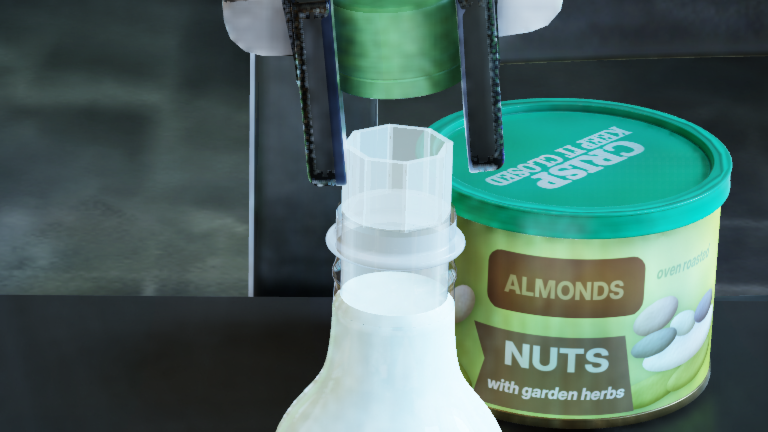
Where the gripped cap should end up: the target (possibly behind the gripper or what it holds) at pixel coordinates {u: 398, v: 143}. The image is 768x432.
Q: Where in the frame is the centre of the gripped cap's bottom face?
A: [399, 73]
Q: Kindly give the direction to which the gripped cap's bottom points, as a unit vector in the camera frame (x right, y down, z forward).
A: [0.07, 0.91, 0.40]
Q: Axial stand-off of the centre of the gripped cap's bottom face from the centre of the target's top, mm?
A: 12.5 mm
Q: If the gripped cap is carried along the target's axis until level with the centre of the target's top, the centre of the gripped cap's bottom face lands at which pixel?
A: [397, 136]
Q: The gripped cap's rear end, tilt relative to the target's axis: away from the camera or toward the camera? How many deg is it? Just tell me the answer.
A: 1 degree toward
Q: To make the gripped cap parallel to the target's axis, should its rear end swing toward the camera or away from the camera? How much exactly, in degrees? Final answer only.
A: 1 degree away
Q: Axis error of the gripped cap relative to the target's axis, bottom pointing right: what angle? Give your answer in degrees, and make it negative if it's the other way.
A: 6
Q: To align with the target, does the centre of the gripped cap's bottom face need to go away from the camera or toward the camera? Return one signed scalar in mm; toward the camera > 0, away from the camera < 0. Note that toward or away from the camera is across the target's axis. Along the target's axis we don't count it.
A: 3.9
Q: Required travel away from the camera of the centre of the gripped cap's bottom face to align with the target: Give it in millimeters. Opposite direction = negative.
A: -3.9
